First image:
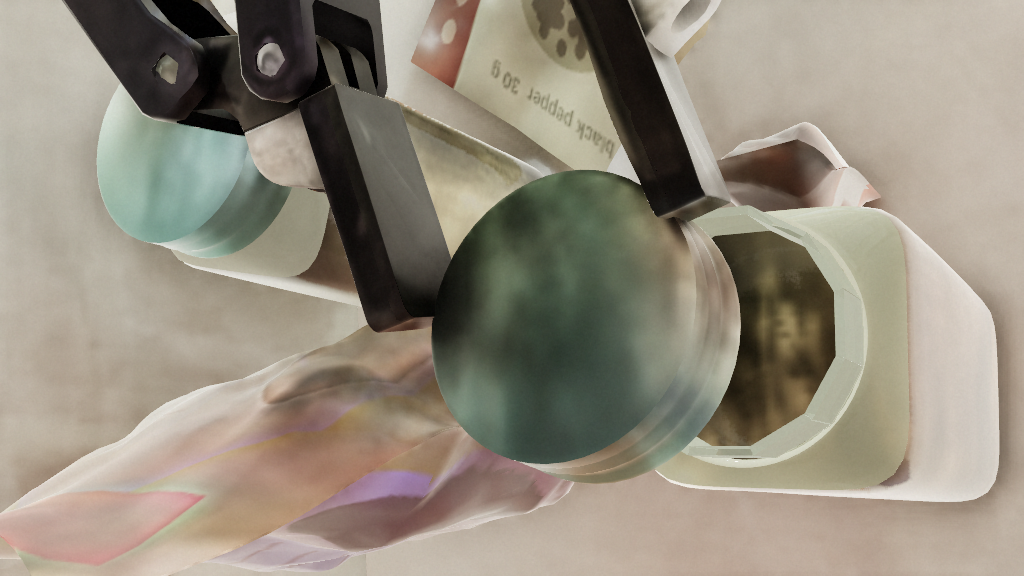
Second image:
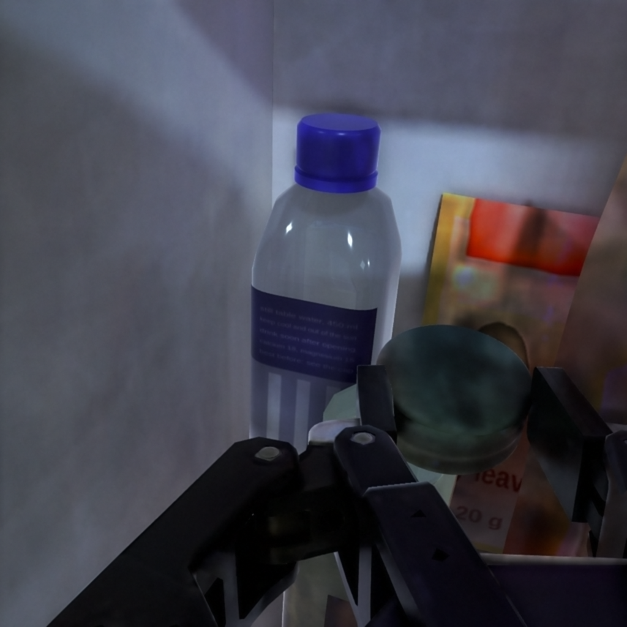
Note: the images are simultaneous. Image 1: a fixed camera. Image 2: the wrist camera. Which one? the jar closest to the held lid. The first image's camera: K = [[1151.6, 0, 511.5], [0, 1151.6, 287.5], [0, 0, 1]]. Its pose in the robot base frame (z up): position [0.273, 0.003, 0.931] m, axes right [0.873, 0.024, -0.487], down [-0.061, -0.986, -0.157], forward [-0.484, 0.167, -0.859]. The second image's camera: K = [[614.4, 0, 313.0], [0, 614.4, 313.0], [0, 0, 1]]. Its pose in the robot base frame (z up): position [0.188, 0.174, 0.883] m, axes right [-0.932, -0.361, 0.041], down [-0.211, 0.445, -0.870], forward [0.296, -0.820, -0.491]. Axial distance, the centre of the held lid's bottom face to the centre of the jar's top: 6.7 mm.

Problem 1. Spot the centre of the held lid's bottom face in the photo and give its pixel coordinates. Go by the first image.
(604, 338)

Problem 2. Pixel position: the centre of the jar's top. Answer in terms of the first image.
(718, 329)

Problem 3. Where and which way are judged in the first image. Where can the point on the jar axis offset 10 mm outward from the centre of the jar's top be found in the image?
(695, 321)

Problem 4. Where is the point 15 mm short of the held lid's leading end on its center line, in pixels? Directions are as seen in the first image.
(557, 310)

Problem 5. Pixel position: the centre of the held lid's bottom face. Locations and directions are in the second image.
(443, 412)

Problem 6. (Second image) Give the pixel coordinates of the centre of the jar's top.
(387, 418)

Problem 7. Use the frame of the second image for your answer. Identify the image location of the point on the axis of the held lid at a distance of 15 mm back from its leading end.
(452, 375)

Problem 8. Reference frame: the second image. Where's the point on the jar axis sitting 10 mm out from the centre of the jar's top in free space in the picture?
(390, 392)

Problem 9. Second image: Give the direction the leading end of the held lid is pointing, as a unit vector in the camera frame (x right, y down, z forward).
[-0.03, 0.79, 0.62]

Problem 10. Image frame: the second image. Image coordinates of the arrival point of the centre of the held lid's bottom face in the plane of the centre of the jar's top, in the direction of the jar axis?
(440, 430)

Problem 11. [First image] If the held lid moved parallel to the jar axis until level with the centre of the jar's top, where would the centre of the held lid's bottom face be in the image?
(622, 343)

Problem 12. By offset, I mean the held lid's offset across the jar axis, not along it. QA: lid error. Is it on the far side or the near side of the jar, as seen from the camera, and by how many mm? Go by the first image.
Far side, 15 mm

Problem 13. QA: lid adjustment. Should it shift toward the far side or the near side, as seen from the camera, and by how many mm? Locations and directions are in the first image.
Near side, 15 mm

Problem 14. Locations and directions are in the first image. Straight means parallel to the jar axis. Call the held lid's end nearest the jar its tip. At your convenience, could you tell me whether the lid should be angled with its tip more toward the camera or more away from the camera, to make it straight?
Away

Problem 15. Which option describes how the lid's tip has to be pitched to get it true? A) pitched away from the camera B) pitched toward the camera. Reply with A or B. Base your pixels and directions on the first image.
A

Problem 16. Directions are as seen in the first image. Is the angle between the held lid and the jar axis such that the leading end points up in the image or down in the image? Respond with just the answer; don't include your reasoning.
Down

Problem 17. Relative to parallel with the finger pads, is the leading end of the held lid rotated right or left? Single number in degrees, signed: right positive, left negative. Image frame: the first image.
3.0
